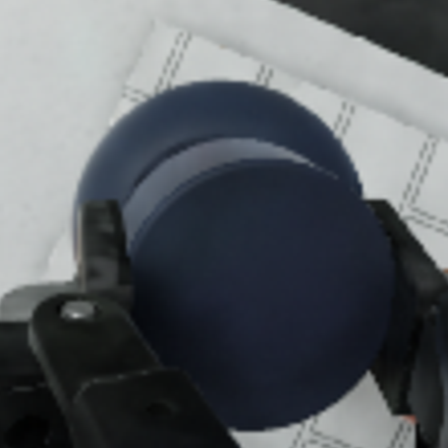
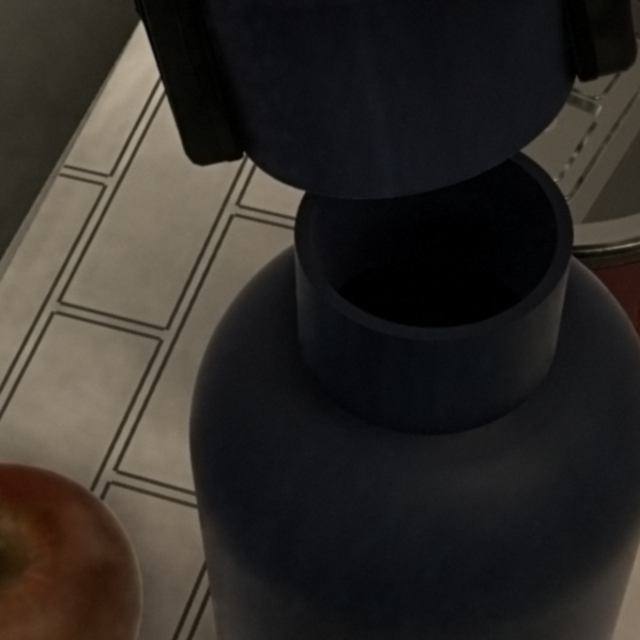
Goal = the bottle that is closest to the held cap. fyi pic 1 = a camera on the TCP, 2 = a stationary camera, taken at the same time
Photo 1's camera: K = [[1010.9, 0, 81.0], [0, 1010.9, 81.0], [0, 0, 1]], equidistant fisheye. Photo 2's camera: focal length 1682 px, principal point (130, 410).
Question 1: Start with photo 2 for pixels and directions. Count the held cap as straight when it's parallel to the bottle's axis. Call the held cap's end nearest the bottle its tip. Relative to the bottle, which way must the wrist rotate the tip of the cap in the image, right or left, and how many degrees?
Left, 11 degrees

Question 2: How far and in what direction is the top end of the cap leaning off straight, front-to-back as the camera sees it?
9° away from the camera

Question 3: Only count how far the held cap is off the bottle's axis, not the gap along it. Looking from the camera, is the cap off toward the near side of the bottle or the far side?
Far side

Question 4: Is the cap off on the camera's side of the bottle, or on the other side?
the other side

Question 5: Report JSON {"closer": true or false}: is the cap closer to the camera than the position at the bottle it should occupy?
{"closer": false}

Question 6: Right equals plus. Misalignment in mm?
-4.6 mm
